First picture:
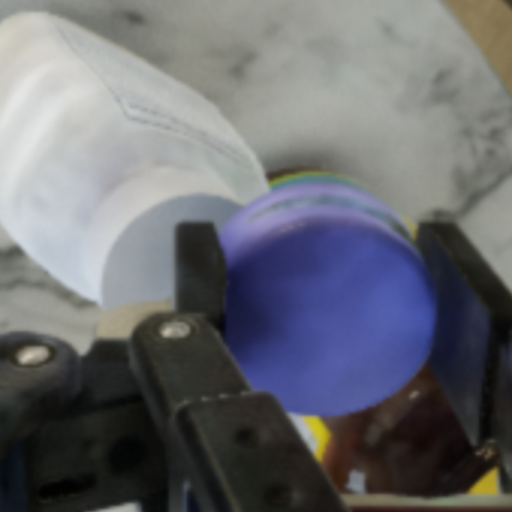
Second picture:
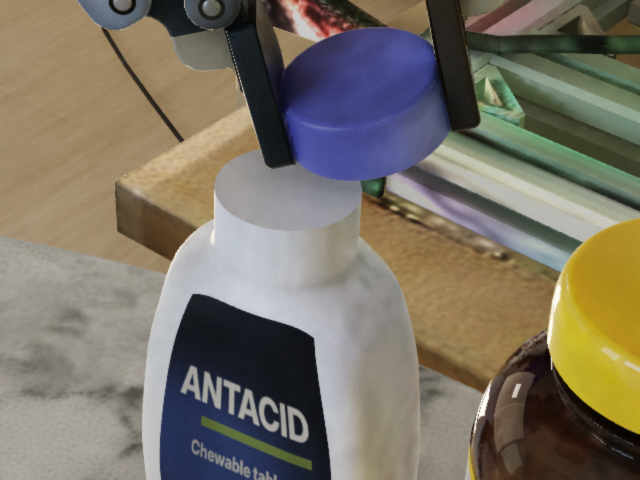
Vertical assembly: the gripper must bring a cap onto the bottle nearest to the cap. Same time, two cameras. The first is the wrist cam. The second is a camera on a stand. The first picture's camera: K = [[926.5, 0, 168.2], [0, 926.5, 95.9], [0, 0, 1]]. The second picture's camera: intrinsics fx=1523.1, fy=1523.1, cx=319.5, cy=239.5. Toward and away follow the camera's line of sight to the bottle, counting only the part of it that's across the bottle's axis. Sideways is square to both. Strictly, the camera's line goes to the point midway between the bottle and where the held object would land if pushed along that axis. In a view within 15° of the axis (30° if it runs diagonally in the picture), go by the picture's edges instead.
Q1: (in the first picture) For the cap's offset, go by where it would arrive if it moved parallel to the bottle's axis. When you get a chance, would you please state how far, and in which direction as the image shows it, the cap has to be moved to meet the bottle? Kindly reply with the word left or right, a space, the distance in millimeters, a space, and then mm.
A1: left 18.1 mm
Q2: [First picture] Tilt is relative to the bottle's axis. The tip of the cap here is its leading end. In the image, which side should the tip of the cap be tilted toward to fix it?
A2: Left
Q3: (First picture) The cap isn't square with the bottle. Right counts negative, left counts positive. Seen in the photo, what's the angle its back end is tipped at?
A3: 16°
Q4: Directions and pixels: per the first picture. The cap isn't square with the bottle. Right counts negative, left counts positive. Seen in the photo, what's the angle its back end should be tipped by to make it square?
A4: -16°
